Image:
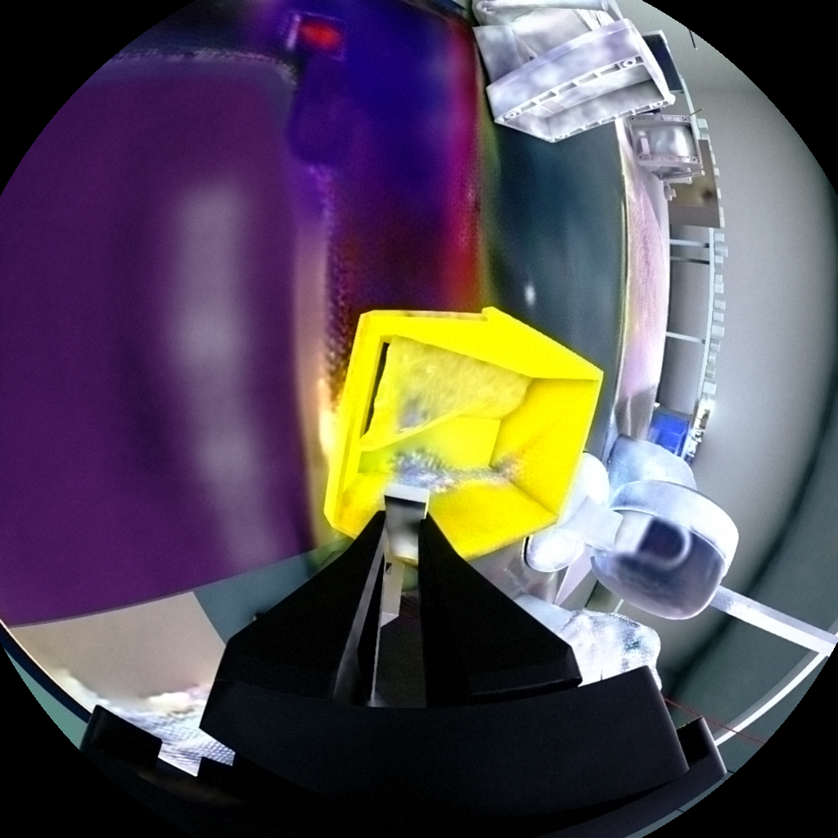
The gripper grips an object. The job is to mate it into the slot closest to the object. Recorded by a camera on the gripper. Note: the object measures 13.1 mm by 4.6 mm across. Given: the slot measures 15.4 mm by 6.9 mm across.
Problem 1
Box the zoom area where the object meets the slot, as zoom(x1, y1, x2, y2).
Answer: zoom(330, 440, 480, 590)
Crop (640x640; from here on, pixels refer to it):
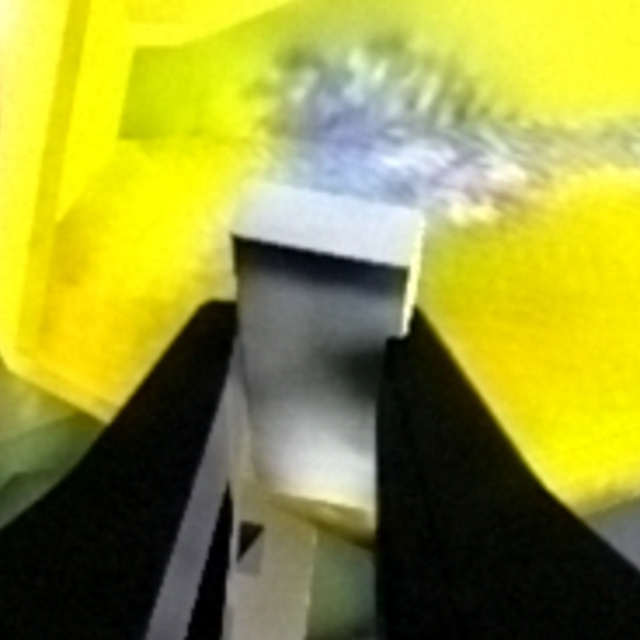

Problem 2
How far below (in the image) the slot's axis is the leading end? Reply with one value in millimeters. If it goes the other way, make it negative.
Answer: 1.7

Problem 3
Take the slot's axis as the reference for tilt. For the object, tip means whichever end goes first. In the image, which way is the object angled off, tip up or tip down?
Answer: Tip up

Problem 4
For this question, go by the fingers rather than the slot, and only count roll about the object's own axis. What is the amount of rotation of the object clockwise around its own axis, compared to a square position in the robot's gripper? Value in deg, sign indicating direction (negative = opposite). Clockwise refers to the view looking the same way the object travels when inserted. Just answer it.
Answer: 10
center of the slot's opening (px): (201, 538)
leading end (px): (319, 479)
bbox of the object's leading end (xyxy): [253, 447, 385, 511]
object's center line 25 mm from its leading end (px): (323, 388)
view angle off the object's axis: 19 degrees
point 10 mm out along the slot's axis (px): (218, 511)
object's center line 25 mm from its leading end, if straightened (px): (396, 381)
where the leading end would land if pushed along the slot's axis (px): (256, 558)
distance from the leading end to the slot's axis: 7.1 mm
